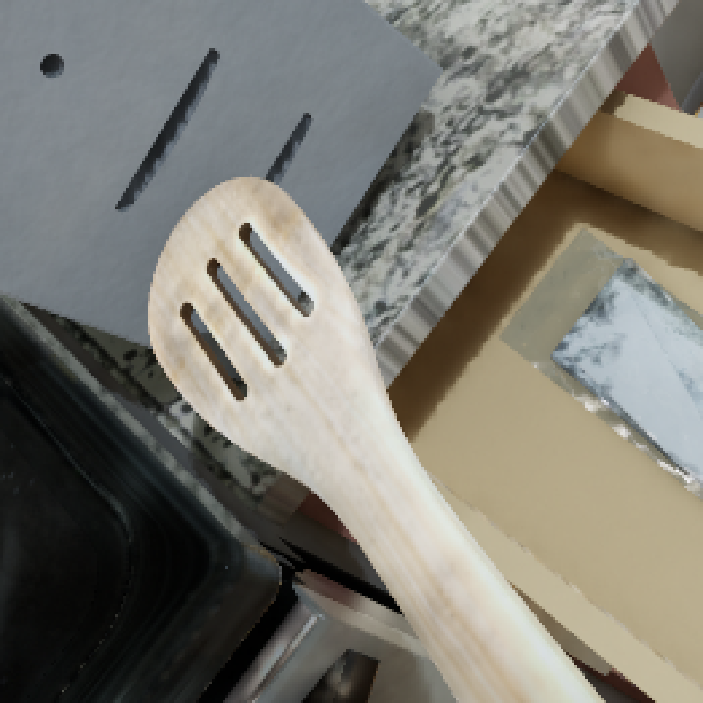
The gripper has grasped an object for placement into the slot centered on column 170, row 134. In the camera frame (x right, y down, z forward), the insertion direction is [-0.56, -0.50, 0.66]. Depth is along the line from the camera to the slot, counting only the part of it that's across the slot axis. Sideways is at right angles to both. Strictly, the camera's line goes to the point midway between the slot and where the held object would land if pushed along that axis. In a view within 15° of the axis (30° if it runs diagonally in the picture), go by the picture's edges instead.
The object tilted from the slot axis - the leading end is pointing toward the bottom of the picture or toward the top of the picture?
Up
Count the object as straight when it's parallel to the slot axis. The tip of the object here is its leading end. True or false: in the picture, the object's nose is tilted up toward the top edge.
True
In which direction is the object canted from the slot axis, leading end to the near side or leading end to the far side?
Far side
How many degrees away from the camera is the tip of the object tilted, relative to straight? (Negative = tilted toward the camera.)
1.7°
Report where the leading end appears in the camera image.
(184,221)
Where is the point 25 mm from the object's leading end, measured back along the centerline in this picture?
(215,267)
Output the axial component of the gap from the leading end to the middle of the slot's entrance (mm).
33
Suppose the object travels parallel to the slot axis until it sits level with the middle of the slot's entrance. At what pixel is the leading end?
(135,178)
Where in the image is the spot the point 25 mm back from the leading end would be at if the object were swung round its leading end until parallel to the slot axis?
(225,259)
